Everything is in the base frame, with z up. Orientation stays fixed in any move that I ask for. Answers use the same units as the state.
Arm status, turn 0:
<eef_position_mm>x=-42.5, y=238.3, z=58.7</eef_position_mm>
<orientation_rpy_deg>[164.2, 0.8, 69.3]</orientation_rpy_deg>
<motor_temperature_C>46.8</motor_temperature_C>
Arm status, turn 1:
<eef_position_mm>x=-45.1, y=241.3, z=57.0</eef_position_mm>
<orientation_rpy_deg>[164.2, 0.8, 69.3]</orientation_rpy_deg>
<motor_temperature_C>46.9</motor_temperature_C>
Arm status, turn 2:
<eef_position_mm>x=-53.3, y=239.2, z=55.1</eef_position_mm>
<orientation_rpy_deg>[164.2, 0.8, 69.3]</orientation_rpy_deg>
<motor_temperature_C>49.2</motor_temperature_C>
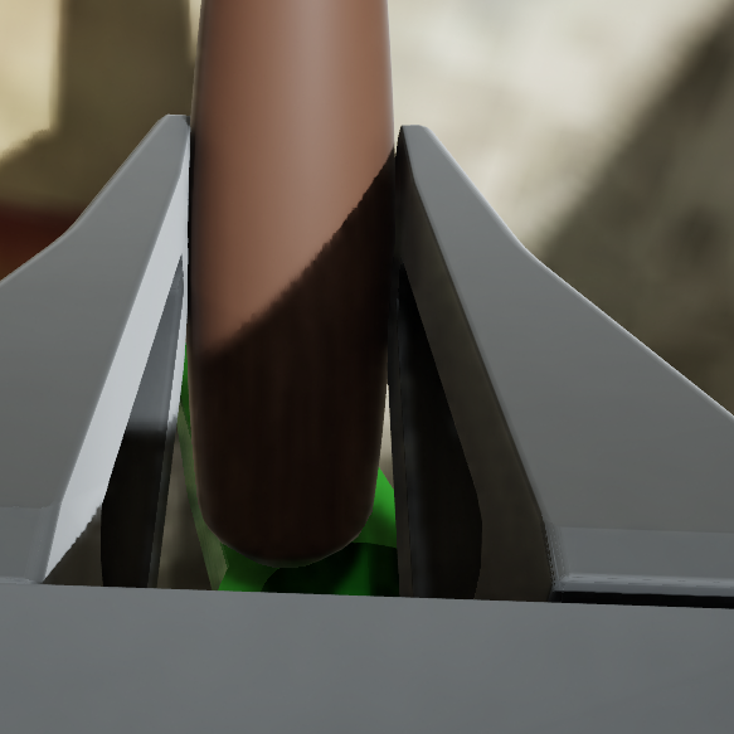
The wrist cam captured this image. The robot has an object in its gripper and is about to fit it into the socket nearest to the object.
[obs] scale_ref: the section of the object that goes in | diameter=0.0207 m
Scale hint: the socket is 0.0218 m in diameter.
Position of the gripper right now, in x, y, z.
x=-53.3, y=239.2, z=55.1
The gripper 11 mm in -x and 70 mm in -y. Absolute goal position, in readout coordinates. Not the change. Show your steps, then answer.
Now at x=-53.3, y=239.2, z=55.1
Move by x=-11.0, y=-70.0, z=0.0
x: -53.3 - 11.0 = -64.3
y: 239.2 - 70.0 = 169.2
z: 55.1 + 0.0 = 55.1
Answer: x=-64.3, y=169.2, z=55.1
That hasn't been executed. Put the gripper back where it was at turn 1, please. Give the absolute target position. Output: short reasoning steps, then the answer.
Now at x=-53.3, y=239.2, z=55.1
Move by x=8.2, y=2.1, z=1.9
x: -53.3 + 8.2 = -45.1
y: 239.2 + 2.1 = 241.3
z: 55.1 + 1.9 = 57.0
Answer: x=-45.1, y=241.3, z=57.0
